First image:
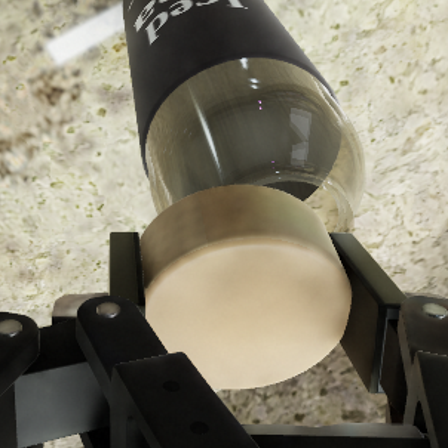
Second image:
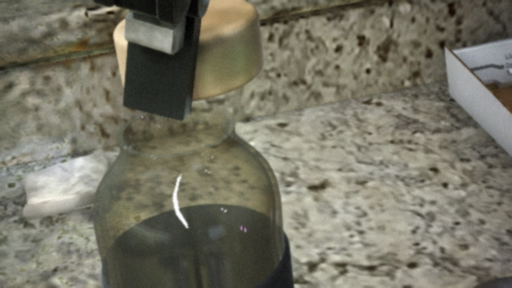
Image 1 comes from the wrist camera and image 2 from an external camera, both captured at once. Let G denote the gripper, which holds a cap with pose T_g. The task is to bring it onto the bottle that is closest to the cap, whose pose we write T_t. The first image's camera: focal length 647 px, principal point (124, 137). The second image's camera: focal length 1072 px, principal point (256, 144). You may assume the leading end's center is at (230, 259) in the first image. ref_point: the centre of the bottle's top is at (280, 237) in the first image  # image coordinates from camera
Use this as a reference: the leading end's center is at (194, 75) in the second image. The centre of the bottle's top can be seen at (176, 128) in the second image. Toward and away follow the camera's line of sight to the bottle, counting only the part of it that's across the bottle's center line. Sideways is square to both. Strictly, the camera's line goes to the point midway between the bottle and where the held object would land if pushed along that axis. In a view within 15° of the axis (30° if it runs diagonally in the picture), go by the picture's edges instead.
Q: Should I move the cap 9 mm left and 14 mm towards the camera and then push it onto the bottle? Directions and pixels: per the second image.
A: Not yet. Swing the cap's back end 2° towards the camera, pivoting on its leading end. Then make that move, and slide it straight on.
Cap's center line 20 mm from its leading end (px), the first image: (243, 318)
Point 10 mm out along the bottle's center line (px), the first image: (289, 260)
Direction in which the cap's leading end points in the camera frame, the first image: [-0.02, -0.52, 0.86]
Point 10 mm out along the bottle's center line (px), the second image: (172, 102)
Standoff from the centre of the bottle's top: 12 mm
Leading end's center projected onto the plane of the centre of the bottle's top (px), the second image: (199, 107)
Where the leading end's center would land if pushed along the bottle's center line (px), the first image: (221, 230)
